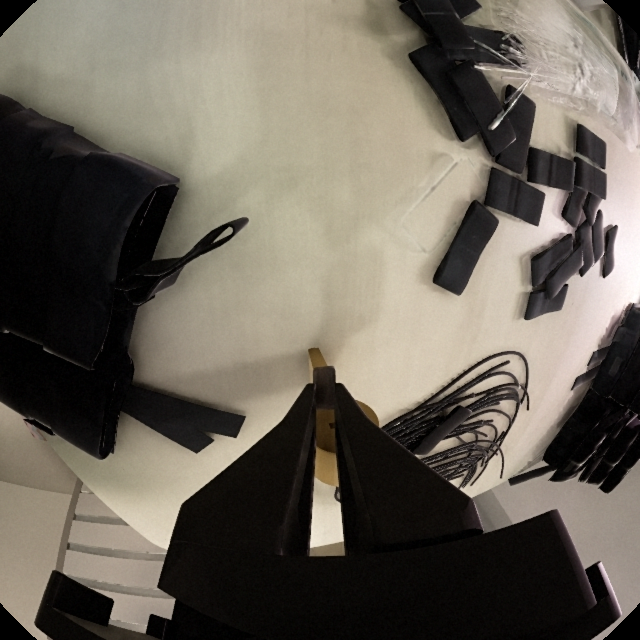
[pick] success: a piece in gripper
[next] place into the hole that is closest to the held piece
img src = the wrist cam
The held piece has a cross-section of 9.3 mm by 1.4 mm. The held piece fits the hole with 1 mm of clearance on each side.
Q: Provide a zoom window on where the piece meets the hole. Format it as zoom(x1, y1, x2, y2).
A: zoom(260, 340, 390, 470)
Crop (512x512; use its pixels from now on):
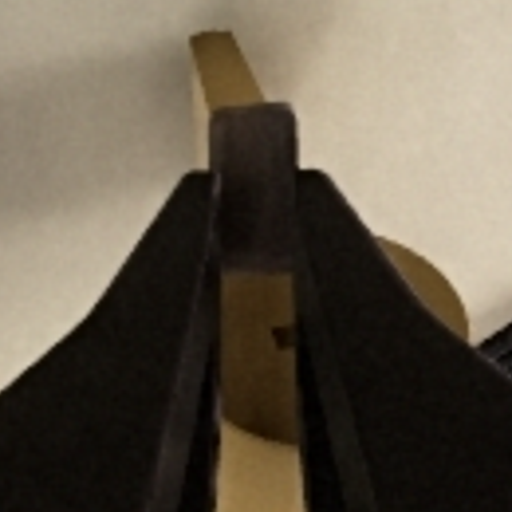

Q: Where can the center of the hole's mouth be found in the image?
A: (323, 329)

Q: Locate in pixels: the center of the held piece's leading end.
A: (256, 271)

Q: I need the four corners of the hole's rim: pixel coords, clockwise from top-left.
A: (270, 328), (366, 308), (375, 329), (278, 350)

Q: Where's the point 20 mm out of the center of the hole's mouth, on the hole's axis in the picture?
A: (326, 202)

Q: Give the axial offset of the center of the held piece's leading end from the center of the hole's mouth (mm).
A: 12.4 mm

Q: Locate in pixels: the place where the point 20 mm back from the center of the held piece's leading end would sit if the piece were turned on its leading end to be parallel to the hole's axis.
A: (252, 123)

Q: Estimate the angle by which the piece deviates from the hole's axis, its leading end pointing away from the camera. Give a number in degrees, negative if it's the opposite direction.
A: -7.1

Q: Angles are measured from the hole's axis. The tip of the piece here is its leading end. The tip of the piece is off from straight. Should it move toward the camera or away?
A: away

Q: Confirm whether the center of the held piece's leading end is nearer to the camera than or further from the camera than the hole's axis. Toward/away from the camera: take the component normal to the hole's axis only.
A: nearer

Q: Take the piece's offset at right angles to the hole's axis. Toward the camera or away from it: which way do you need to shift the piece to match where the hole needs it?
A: Away

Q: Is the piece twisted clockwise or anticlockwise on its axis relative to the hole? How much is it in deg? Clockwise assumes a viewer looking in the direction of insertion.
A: clockwise, 11.9°

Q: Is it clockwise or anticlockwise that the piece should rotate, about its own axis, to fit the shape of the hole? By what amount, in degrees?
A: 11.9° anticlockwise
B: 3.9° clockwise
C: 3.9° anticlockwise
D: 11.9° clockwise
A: A

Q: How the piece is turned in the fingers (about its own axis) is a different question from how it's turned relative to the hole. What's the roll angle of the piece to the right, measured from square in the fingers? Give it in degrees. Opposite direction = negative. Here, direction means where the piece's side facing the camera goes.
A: +1.0

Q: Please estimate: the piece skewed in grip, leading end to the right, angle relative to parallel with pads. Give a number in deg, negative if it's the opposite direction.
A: +1.3
